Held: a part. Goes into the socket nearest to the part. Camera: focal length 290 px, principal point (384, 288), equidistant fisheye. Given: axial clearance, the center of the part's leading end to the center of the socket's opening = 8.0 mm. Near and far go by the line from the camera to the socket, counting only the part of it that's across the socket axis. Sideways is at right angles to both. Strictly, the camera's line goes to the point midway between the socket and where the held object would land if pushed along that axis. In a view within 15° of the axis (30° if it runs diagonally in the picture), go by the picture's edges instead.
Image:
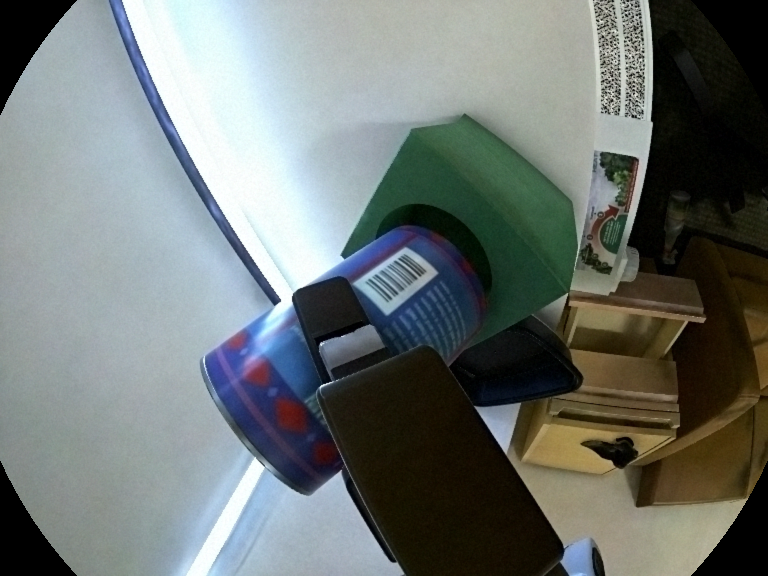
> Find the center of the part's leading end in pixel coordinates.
(430, 285)

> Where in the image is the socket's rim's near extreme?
(468, 228)

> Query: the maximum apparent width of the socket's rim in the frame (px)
135

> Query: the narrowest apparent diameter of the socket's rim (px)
99

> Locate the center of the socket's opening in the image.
(427, 269)

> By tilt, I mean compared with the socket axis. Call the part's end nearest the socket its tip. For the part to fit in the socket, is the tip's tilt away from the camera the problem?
No

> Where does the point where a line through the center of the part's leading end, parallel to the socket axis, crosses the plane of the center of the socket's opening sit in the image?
(437, 278)

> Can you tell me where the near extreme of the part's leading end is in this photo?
(464, 253)

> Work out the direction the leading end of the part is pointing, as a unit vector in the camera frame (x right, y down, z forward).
[0.71, -0.53, 0.46]

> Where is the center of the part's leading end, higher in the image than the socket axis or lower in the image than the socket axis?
Lower

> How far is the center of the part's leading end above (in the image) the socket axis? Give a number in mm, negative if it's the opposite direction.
-7.7

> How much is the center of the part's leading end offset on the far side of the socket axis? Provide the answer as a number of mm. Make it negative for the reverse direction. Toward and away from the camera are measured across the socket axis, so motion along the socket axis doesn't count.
-0.2

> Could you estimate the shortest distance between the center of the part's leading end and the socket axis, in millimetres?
7.7
